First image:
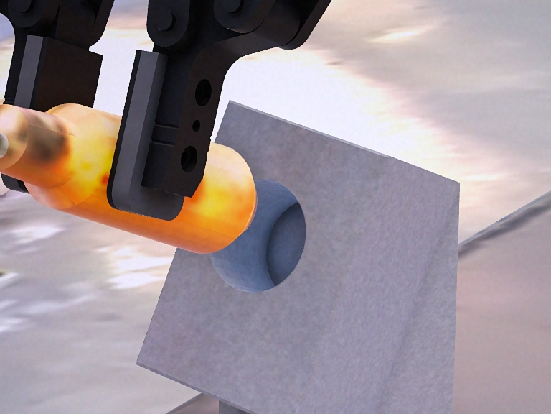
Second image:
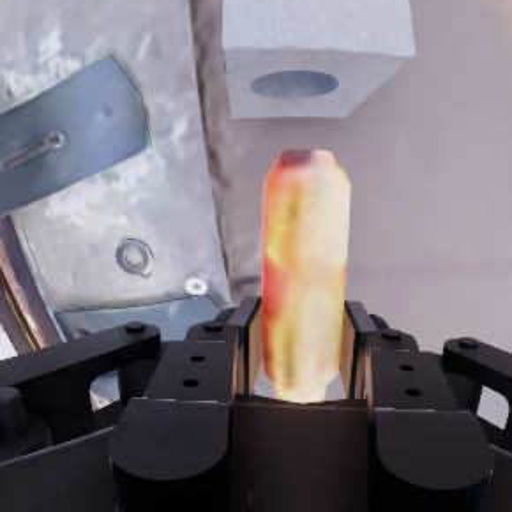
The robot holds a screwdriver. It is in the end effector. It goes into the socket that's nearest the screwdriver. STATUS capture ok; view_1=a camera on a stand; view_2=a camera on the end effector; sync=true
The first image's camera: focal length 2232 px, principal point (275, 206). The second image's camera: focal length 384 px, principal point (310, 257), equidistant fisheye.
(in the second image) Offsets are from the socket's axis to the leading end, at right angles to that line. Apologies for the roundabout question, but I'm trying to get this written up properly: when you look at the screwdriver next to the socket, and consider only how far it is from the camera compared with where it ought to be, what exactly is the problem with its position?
It's too close to the camera
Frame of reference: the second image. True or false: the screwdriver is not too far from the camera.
True
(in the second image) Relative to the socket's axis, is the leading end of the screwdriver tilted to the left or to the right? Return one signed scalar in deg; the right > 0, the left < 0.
4
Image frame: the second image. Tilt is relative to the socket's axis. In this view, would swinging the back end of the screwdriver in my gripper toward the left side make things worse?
Yes
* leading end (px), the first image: (228, 204)
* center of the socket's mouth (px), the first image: (256, 235)
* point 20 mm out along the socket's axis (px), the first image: (221, 226)
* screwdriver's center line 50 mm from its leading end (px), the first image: (117, 173)
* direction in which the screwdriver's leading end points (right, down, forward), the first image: [0.53, 0.15, 0.84]
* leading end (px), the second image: (308, 153)
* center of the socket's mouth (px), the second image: (294, 86)
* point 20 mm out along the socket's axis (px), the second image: (296, 142)
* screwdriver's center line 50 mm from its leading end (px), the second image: (302, 307)
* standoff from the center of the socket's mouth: 25.0 mm
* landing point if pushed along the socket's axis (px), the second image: (305, 80)
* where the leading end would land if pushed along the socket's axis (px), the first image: (272, 217)
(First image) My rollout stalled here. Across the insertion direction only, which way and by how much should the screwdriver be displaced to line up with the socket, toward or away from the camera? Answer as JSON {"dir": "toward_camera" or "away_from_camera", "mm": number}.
{"dir": "away_from_camera", "mm": 3.3}
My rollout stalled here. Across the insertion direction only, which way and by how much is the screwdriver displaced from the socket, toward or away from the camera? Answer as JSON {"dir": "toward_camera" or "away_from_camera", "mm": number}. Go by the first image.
{"dir": "toward_camera", "mm": 3.3}
